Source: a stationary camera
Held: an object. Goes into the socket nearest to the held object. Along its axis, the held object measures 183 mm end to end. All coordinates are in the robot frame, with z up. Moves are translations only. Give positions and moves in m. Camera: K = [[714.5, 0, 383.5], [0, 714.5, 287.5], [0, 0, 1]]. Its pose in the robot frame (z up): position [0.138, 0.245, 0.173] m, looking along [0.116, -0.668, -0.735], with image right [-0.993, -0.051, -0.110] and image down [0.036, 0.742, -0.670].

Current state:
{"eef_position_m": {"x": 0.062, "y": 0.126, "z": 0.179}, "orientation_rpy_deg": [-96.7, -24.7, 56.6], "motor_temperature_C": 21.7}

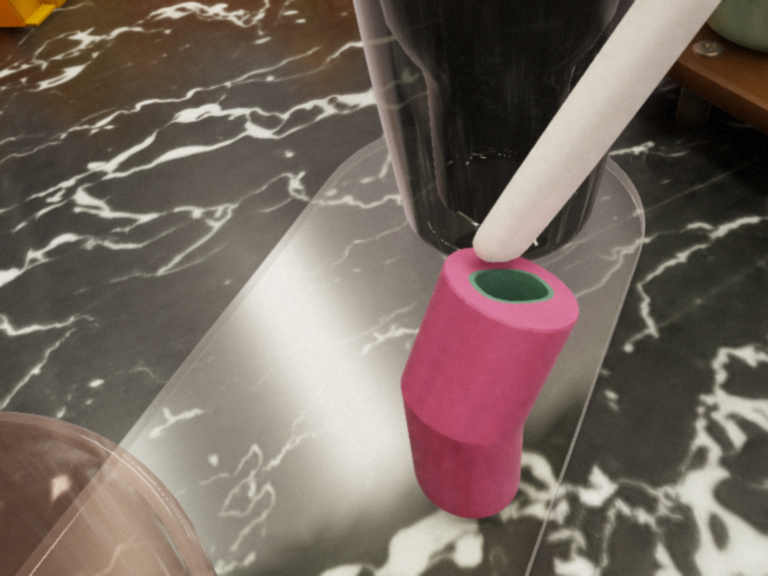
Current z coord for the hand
0.179

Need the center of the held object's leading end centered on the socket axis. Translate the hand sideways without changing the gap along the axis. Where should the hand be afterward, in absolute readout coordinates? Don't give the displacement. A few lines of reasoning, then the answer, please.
Now at {"x": 0.062, "y": 0.126, "z": 0.179}
Move by {"x": -0.005, "y": 0.006, "z": 0.000}
x: 0.062 - 0.005 = 0.057
y: 0.126 + 0.006 = 0.132
z: 0.179 + 0.000 = 0.179
Answer: {"x": 0.057, "y": 0.132, "z": 0.179}
